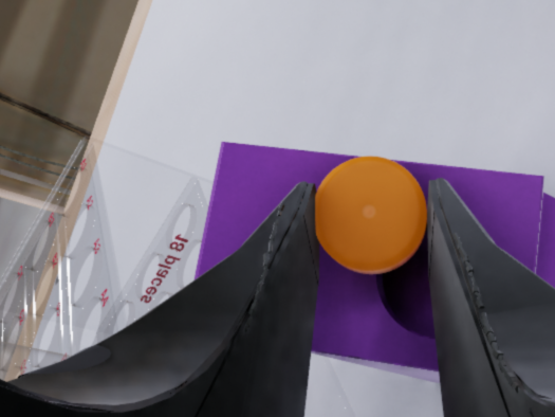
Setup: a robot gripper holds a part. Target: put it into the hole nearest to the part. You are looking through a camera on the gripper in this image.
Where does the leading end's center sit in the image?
[372, 218]
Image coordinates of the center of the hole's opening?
[437, 273]
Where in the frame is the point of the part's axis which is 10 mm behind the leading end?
[369, 212]
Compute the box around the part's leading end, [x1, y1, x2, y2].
[317, 164, 426, 274]
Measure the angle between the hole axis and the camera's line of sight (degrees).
8 deg
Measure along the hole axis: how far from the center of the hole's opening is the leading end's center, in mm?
Hard to tell when looking along the axis: probably 0 to 13 mm. A look from the side would settle it.
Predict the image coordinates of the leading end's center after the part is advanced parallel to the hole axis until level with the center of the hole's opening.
[375, 220]
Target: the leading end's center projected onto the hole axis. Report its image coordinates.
[435, 272]
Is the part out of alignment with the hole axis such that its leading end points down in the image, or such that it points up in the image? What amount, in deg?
up, 1 deg
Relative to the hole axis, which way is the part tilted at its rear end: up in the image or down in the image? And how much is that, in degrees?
down, 1 deg
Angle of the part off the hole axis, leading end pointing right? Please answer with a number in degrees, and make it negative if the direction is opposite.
-8
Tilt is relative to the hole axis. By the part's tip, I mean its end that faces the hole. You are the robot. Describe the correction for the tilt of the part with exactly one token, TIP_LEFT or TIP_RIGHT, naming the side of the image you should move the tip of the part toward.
TIP_RIGHT
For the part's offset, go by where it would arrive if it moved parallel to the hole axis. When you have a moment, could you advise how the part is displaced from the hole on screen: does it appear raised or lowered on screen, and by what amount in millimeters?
Raised, 10 mm
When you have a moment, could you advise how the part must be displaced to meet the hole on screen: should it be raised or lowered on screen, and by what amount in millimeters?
Lowered, 10 mm
